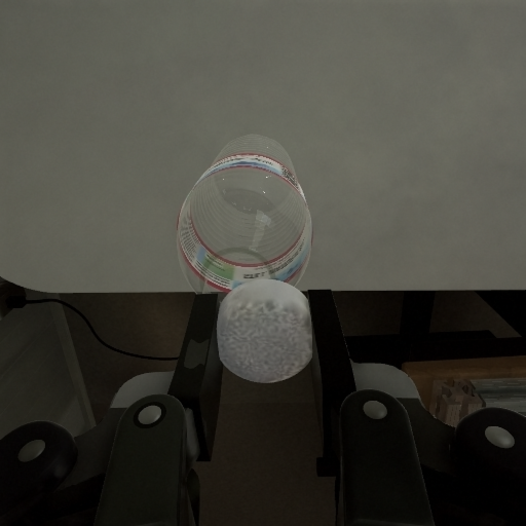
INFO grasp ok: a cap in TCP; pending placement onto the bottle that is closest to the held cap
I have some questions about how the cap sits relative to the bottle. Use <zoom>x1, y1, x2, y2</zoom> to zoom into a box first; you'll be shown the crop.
<zoom>160, 160, 390, 390</zoom>
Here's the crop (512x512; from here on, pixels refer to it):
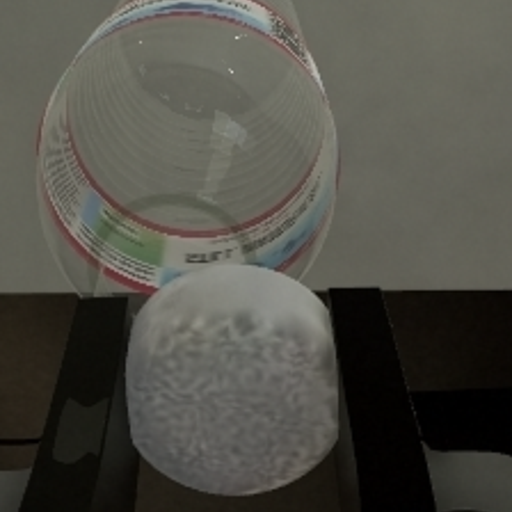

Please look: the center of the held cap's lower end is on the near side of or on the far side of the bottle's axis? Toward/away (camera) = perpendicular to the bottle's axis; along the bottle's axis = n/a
near side

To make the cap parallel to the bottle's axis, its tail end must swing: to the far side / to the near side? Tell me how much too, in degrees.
far side, 0.6°

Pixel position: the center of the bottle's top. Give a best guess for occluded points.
(167, 305)

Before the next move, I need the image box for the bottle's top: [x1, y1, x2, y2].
[94, 239, 241, 367]

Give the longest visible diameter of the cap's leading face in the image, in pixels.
215 px

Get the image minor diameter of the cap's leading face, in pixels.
181 px

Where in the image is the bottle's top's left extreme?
(93, 299)

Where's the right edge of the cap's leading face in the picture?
(341, 366)

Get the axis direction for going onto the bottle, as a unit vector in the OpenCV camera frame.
[0.01, -0.43, 0.90]

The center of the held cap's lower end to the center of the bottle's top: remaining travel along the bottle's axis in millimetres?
16.8 mm

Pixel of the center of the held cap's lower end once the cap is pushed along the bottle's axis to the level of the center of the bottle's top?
(234, 294)
